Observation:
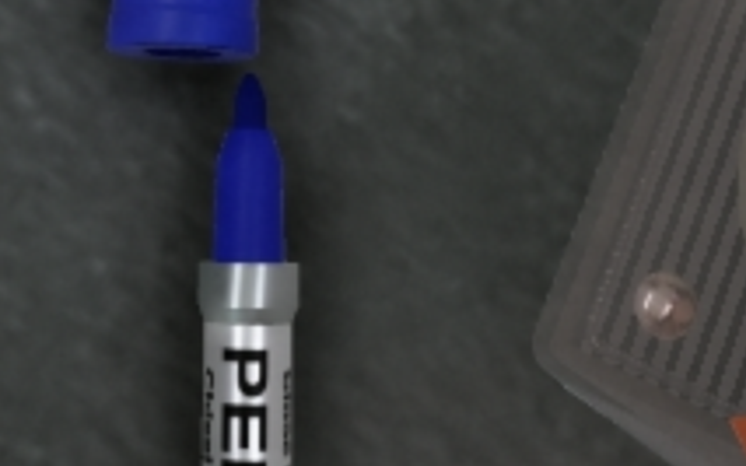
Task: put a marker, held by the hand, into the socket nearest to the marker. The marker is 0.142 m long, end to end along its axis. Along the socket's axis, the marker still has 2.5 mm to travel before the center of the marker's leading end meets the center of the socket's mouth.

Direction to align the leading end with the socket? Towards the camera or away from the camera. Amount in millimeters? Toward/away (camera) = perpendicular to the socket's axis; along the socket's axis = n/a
Can't tell exactly from this view: somewhere between 11.0 mm towards and 5.0 mm away. A closer look or another angle would help.
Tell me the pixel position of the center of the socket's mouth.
[182, 53]
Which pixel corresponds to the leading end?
[250, 74]
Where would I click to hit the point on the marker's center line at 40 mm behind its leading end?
[246, 408]
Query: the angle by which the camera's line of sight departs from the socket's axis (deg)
83°
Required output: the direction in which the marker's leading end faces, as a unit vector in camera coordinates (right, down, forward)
[0.02, -0.98, 0.19]
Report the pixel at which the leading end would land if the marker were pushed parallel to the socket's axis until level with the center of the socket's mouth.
[250, 54]
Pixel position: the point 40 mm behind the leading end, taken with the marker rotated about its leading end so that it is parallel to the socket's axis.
[238, 407]
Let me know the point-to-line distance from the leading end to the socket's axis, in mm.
8.8 mm
